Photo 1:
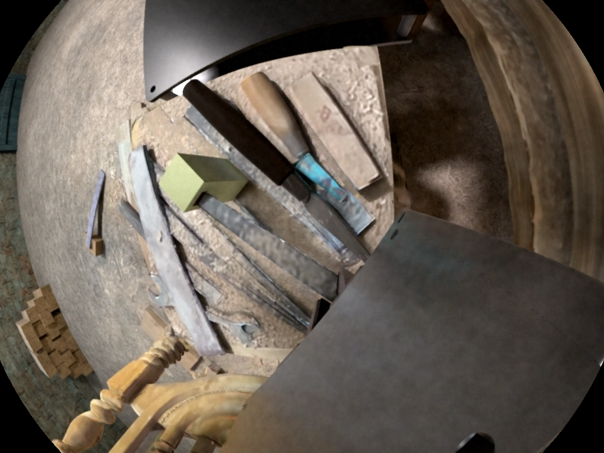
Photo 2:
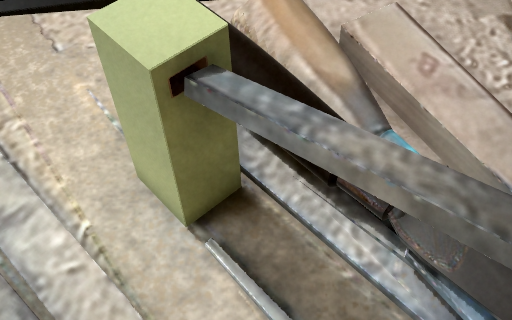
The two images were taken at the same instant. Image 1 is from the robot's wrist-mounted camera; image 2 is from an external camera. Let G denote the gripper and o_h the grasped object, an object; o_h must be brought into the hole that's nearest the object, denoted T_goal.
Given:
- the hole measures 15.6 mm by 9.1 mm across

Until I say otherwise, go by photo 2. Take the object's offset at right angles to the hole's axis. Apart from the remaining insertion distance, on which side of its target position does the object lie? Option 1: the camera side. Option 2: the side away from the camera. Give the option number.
2
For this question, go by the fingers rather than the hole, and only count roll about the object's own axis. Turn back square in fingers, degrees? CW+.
-12.4°
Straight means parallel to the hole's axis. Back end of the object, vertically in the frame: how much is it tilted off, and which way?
11.3°, up
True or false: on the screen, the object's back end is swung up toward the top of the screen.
True
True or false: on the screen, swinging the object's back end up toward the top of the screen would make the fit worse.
True
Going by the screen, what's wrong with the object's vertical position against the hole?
It's high
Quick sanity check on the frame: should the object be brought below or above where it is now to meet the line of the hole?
Below
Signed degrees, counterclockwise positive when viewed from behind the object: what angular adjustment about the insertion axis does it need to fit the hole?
+14.4
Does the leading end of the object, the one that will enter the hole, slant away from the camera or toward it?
toward
